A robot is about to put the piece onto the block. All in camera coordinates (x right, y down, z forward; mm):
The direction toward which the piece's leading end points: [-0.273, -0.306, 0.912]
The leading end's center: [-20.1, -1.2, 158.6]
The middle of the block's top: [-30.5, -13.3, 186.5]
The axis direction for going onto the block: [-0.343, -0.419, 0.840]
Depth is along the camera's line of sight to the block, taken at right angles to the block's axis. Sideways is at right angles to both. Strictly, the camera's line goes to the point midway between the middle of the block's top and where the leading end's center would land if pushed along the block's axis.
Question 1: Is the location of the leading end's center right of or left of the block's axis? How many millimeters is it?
0 mm
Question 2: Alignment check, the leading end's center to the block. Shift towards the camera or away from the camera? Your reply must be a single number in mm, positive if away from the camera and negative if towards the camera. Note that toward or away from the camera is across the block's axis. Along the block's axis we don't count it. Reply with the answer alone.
+2
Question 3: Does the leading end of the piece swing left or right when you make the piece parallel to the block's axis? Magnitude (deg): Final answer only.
Left, 0.7°
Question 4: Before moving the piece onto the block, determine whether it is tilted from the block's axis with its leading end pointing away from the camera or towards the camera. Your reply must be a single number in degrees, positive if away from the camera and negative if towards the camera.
+8.6
